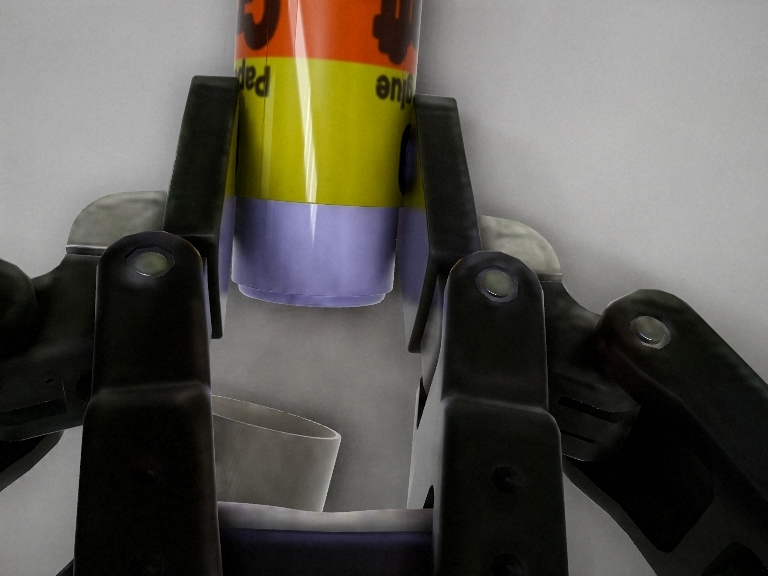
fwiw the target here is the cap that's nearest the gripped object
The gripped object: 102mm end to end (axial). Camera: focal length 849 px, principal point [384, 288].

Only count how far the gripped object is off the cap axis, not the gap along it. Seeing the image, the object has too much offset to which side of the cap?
The right

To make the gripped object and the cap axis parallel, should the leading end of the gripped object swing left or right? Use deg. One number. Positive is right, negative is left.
-12

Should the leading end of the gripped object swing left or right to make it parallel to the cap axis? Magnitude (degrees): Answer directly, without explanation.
left, 12 degrees

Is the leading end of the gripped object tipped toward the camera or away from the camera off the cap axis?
away

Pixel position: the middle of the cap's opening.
[258, 414]

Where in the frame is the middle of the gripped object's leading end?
[312, 295]

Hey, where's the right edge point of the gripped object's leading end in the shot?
[384, 300]

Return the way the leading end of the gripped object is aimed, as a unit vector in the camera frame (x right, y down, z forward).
[-0.07, 0.99, 0.14]

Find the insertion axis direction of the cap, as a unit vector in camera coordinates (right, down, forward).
[-0.26, 0.96, -0.06]

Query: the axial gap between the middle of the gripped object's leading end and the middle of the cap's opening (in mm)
21.6 mm

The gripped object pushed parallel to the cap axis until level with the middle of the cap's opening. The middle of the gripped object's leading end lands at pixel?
[277, 421]

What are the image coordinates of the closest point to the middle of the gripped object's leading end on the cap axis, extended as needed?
[292, 290]

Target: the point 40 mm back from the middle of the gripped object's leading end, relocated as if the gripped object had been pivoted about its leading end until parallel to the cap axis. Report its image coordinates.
[373, 68]
